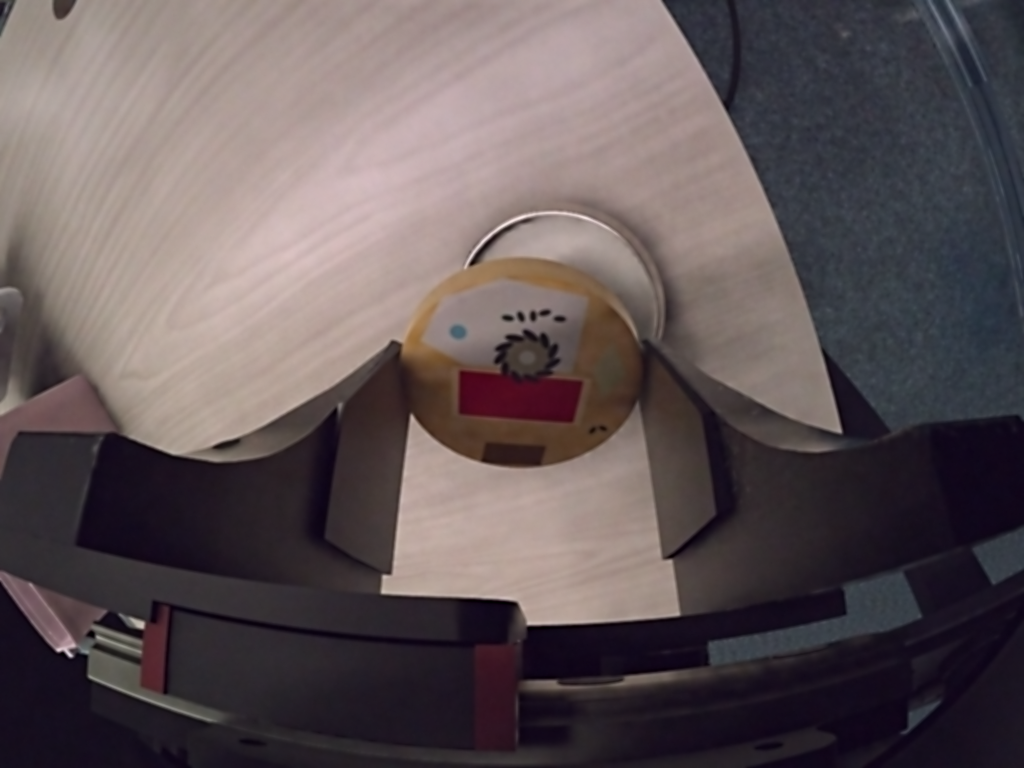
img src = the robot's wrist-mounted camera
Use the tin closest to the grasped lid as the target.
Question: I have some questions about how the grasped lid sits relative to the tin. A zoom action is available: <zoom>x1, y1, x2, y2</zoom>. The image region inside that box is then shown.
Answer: <zoom>330, 160, 780, 610</zoom>
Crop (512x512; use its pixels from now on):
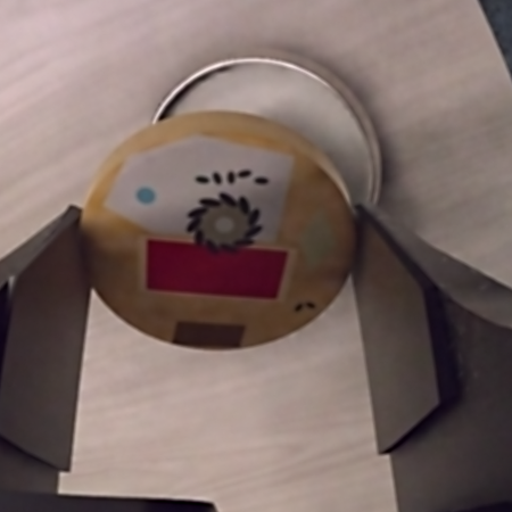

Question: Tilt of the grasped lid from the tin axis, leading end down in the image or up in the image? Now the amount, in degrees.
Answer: Up, 14 degrees

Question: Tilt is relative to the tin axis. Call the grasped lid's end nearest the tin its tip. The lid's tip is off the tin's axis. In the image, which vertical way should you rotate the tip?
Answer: Down

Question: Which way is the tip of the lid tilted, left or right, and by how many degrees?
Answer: Left, 13 degrees

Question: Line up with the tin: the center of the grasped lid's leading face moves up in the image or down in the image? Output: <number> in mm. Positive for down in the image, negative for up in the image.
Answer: -11

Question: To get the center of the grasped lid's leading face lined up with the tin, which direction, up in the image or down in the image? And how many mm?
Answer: Up, 11 mm

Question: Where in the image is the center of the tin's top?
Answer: (254, 177)

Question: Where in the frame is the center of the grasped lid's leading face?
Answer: (217, 234)

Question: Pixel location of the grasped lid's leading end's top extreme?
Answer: (218, 109)

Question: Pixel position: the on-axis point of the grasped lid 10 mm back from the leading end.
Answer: (217, 259)

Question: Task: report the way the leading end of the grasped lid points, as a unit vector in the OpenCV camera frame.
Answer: [0.02, -0.62, 0.78]

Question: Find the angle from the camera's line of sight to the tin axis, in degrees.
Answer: 19 degrees

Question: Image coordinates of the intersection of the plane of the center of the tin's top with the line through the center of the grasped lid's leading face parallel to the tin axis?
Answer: (231, 213)
